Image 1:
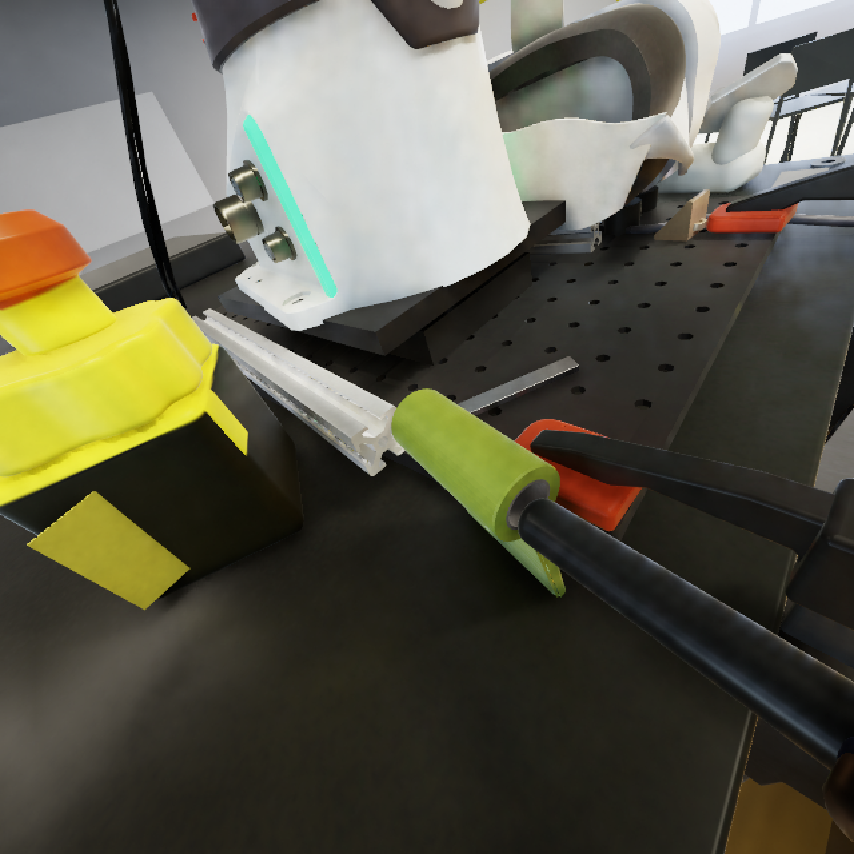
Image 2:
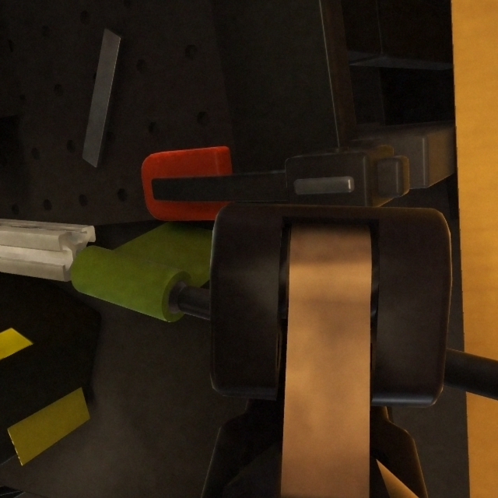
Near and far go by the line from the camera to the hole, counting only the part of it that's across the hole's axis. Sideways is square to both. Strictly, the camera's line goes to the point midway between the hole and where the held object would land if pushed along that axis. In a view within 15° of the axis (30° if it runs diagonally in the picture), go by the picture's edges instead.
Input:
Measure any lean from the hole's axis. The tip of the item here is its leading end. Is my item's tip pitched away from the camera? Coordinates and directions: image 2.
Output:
Yes.
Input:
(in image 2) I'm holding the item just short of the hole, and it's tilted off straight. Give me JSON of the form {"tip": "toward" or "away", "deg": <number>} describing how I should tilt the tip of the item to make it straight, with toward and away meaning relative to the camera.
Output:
{"tip": "toward", "deg": 5}
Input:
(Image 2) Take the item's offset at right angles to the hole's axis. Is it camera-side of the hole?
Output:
No.
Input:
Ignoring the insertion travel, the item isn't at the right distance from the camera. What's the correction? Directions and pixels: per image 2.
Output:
Bring it closer to the camera.
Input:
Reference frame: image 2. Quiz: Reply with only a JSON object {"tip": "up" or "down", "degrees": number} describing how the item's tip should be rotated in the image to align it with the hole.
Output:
{"tip": "up", "degrees": 2}
